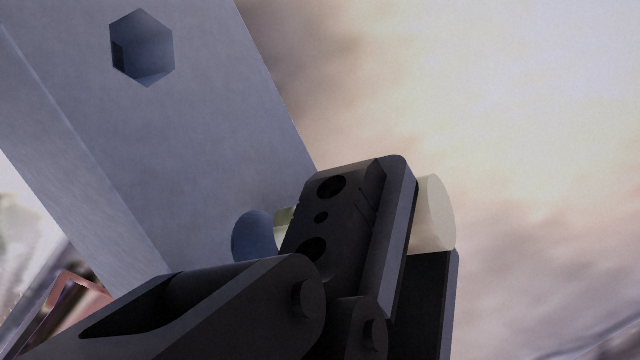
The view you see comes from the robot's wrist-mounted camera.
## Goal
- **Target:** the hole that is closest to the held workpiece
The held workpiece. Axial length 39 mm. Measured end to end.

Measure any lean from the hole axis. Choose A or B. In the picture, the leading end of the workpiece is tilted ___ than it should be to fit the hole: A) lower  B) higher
A
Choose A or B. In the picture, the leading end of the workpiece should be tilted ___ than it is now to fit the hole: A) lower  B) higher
B
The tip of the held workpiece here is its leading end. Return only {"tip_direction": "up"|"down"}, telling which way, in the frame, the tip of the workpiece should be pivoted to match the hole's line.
{"tip_direction": "up"}
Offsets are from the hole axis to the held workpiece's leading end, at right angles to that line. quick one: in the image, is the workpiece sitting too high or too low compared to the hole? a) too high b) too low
a
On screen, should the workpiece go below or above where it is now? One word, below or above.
below
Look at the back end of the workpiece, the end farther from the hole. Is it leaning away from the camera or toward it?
Away
